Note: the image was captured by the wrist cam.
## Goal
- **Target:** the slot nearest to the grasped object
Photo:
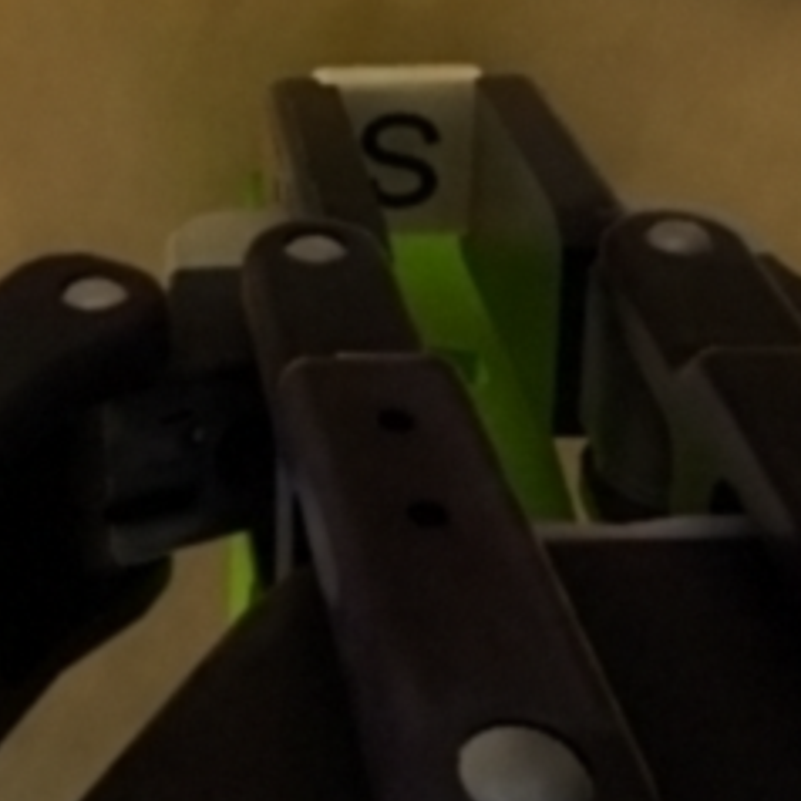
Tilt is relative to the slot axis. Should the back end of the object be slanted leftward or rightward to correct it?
It should be slanted rightward.
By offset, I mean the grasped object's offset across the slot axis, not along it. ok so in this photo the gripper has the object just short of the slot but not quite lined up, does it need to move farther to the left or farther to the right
farther to the right
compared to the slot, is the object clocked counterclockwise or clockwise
counterclockwise
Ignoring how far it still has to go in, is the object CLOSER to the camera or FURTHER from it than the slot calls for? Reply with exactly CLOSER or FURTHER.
FURTHER
